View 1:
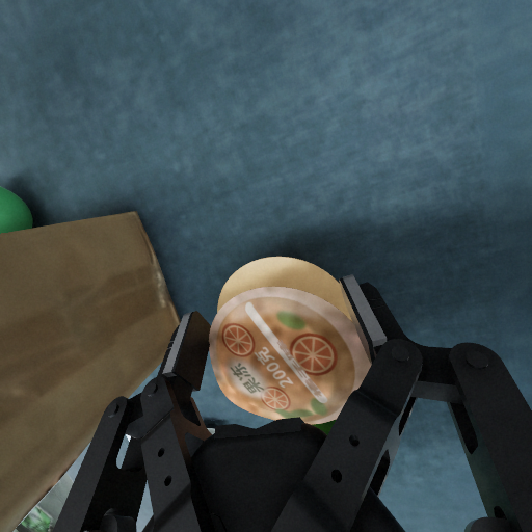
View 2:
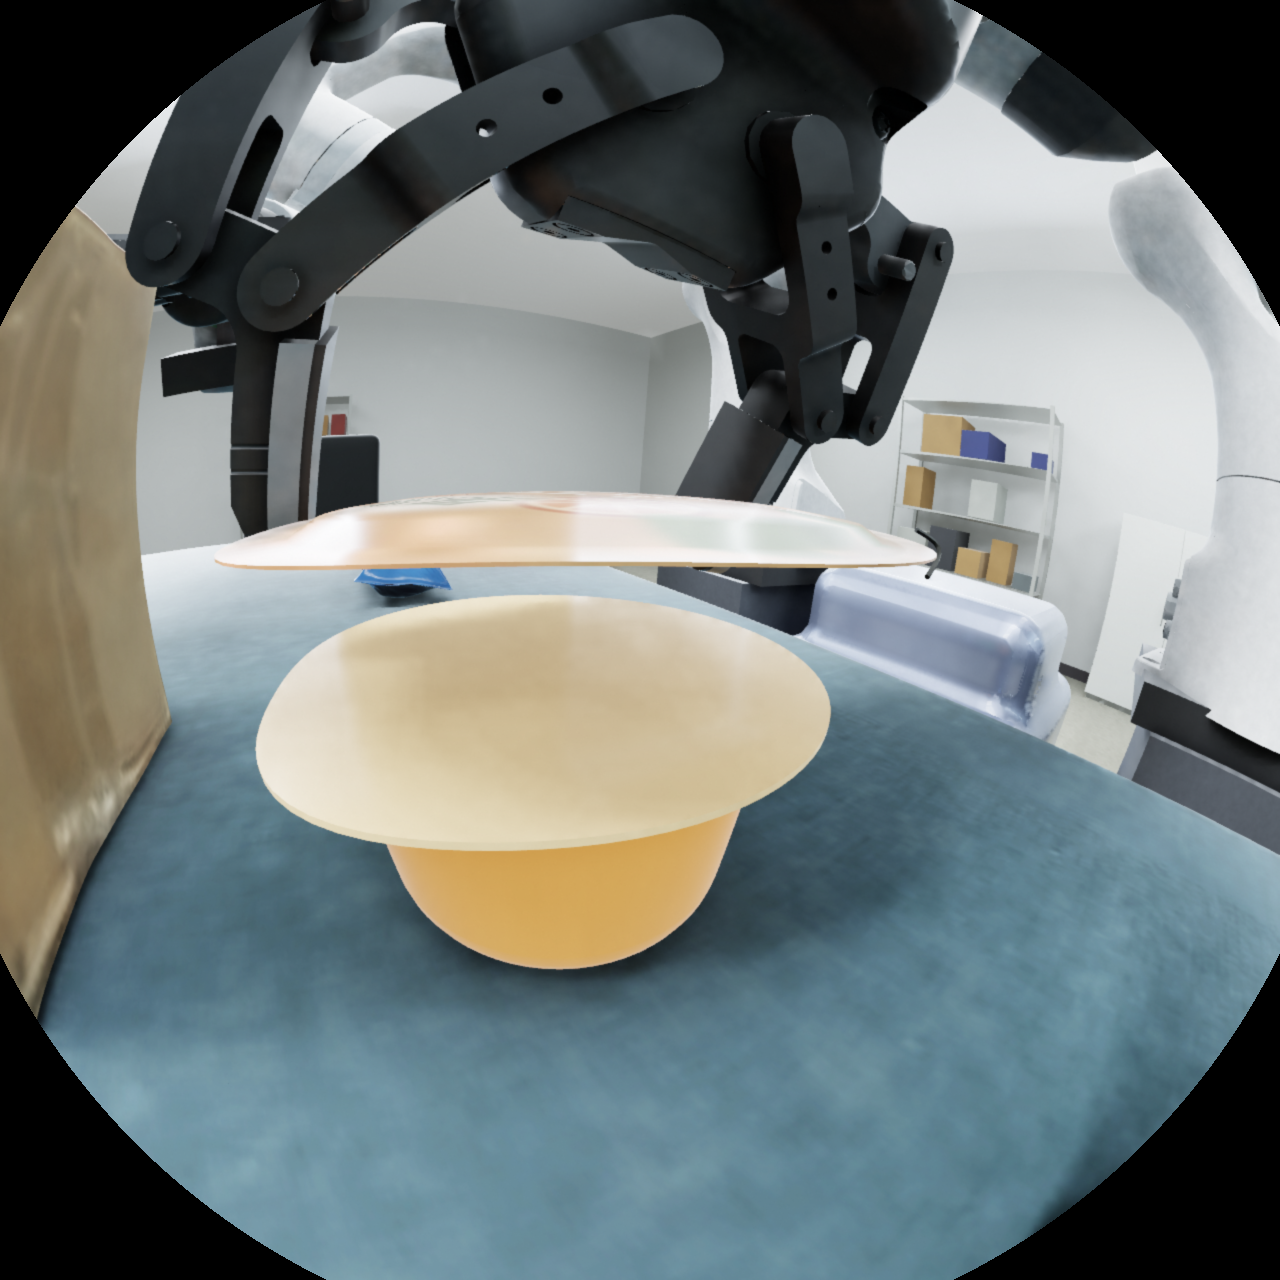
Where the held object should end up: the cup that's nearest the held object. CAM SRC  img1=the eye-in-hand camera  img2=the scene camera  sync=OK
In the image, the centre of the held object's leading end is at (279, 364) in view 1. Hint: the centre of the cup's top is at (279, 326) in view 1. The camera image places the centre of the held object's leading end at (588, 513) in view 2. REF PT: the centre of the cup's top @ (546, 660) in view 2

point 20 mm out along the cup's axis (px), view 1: (272, 346)
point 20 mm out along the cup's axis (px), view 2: (549, 539)
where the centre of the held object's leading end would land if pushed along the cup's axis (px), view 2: (581, 677)
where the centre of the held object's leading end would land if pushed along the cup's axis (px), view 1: (286, 337)
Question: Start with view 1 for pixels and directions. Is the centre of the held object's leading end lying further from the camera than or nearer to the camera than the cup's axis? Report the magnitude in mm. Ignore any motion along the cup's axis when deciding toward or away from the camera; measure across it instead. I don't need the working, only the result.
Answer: further, 6.4 mm
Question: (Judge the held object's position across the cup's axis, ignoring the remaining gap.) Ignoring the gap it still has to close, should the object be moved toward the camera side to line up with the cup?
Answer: Yes
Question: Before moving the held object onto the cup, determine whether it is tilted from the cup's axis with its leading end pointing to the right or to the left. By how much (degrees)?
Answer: right, 1°
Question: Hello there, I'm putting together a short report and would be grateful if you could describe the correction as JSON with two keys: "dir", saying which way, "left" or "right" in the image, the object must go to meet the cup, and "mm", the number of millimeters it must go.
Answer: {"dir": "left", "mm": 6.2}
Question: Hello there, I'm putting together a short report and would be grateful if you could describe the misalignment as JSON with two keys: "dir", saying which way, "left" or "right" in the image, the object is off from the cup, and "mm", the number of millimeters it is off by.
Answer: {"dir": "right", "mm": 6.2}
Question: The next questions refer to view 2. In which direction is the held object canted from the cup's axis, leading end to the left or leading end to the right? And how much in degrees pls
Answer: right, 2°
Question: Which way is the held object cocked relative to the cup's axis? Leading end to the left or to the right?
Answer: right
